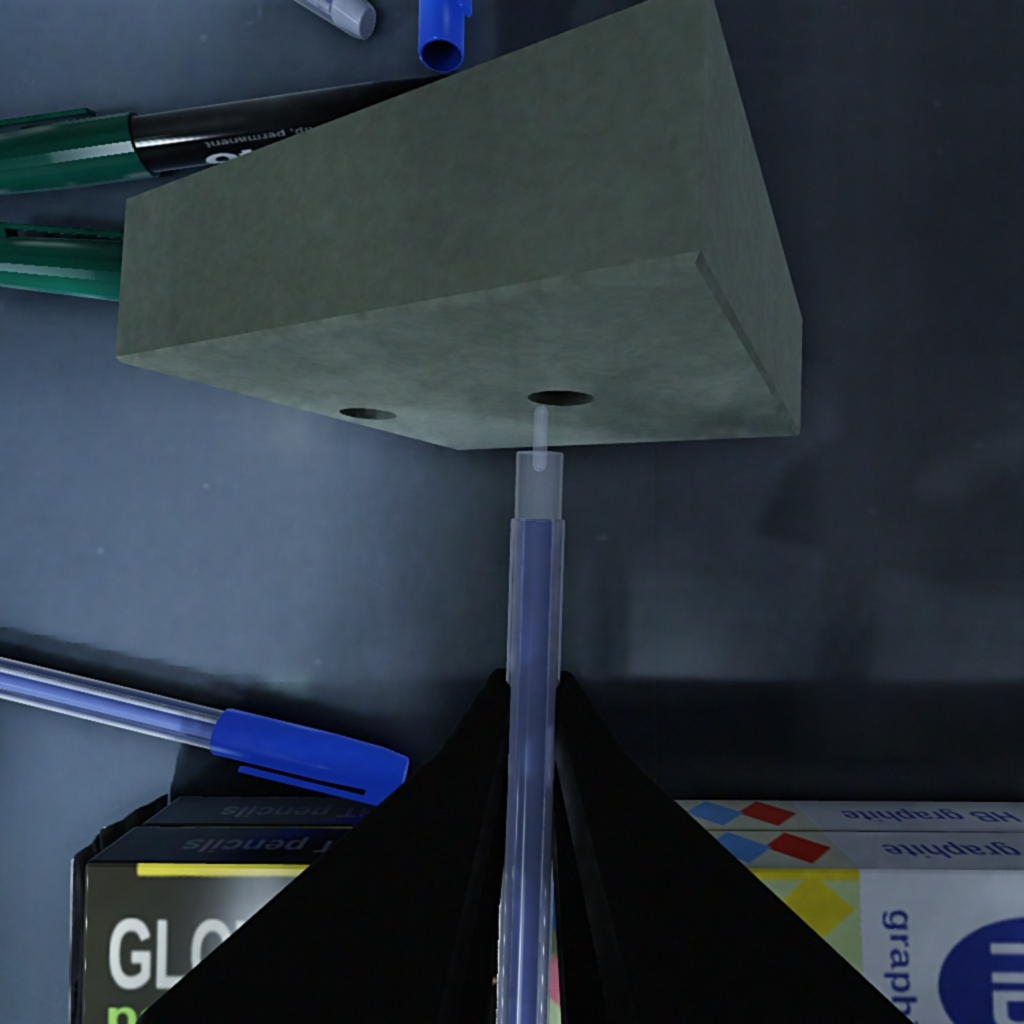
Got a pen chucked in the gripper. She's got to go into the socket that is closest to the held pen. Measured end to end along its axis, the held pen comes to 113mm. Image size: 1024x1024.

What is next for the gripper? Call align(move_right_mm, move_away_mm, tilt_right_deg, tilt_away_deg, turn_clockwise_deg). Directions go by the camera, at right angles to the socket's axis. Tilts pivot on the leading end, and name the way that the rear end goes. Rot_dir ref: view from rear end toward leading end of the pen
align(3.0, -4.4, 0, -3, 0)
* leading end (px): (541, 405)
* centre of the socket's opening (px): (561, 398)
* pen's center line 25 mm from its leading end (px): (536, 559)
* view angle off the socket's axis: 77°
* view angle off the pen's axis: 81°
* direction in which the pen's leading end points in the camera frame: [0.03, -1.00, -0.01]
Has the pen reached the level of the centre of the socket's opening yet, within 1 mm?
yes
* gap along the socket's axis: 0 mm
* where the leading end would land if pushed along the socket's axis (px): (541, 404)
